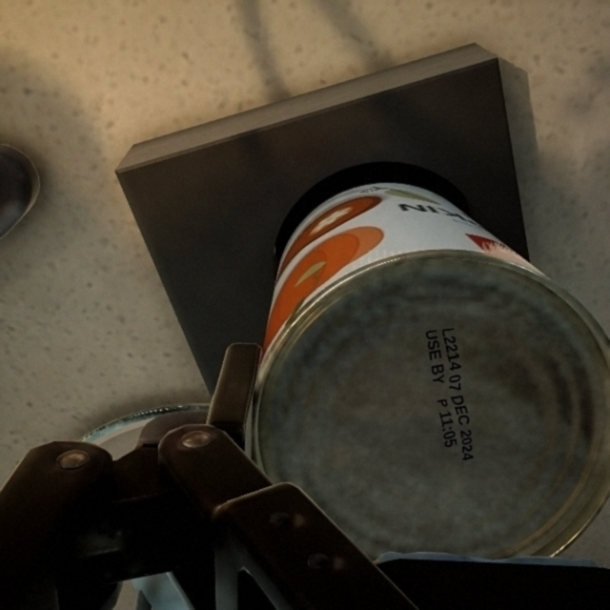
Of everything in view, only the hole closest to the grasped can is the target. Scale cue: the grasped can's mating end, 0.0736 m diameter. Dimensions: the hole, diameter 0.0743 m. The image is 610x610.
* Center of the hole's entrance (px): (379, 265)
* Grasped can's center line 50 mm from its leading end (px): (401, 336)
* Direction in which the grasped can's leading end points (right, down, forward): [0.01, -0.28, 0.96]
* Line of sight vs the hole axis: 25.6°
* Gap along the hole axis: 7.6 mm
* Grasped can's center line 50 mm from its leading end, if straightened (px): (403, 369)
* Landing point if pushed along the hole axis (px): (381, 280)

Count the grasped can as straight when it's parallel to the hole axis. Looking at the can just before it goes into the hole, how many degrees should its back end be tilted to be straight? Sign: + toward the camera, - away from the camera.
-11.6°

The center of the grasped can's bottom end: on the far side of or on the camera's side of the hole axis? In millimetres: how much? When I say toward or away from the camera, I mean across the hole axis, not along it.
Far side, 5.6 mm

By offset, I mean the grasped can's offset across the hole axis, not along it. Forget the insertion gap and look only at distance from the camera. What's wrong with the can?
Too far from the camera.
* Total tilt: 11.7°
